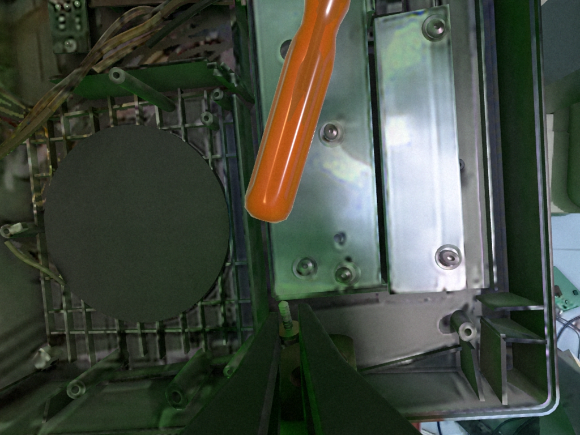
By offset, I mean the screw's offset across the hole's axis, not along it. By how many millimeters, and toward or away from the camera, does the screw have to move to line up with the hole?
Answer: 4.0 mm toward the camera.
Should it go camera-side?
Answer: Yes.
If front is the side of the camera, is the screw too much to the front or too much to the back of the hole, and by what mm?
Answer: Too much to the back, 4.0 mm.
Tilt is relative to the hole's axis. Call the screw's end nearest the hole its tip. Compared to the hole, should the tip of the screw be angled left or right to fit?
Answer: Right.
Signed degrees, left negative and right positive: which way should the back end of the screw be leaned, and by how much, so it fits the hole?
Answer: -5°
